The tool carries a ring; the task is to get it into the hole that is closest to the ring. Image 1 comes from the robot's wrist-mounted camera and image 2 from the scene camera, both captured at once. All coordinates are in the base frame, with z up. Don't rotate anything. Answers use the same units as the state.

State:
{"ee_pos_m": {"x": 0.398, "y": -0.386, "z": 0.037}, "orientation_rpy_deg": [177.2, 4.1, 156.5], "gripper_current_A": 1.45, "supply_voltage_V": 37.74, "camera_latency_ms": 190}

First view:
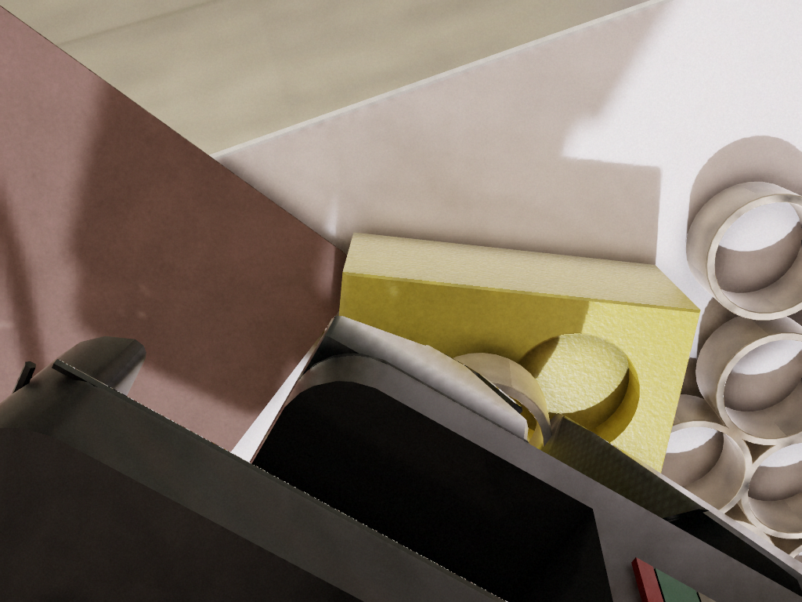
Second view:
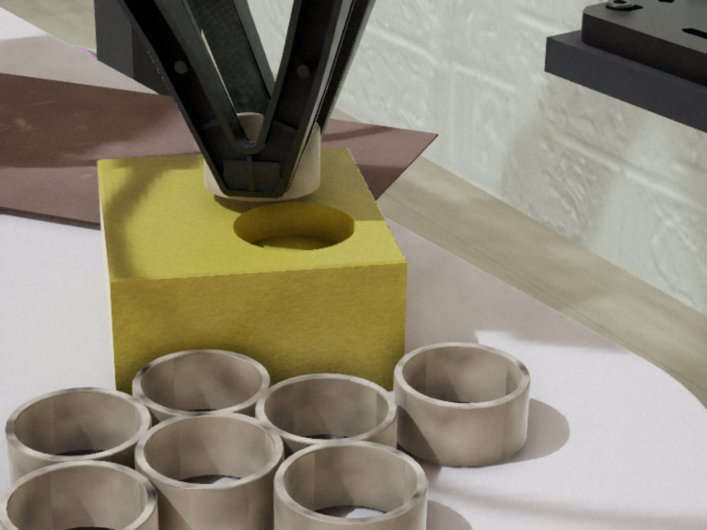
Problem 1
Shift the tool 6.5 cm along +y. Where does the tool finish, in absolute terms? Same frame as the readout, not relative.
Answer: {"x": 0.398, "y": -0.321, "z": 0.037}
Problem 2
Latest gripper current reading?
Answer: 1.45 A
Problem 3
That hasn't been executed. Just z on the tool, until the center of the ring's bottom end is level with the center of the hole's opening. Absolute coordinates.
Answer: {"x": 0.398, "y": -0.386, "z": 0.034}
